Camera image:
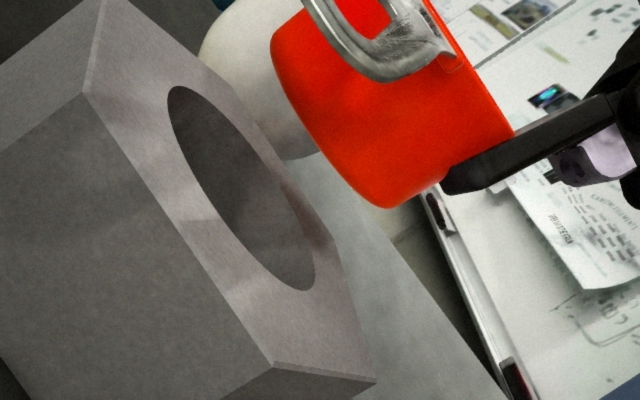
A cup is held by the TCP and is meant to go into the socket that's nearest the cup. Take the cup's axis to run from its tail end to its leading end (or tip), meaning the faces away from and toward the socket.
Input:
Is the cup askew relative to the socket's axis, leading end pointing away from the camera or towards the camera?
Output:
Away

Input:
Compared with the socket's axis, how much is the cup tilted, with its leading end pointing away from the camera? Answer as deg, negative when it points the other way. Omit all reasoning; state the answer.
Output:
4

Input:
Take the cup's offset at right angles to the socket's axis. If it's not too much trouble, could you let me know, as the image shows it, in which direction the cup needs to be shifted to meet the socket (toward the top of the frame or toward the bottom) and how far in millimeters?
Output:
Toward the bottom of the frame, 1.2 mm

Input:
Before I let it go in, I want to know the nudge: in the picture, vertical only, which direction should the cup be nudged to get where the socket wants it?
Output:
Down

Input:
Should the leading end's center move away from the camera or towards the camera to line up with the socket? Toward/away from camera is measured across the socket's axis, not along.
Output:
Towards

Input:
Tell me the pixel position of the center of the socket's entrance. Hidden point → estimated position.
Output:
(246, 186)

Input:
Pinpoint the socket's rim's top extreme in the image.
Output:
(177, 85)

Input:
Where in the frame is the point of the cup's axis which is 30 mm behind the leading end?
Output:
(434, 52)

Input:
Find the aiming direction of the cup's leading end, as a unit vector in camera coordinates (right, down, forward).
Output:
[-0.81, 0.53, 0.27]

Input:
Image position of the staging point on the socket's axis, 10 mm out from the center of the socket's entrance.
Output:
(282, 162)

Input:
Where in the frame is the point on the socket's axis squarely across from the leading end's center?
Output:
(323, 134)

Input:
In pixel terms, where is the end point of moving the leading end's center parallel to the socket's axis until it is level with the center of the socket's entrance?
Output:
(259, 171)
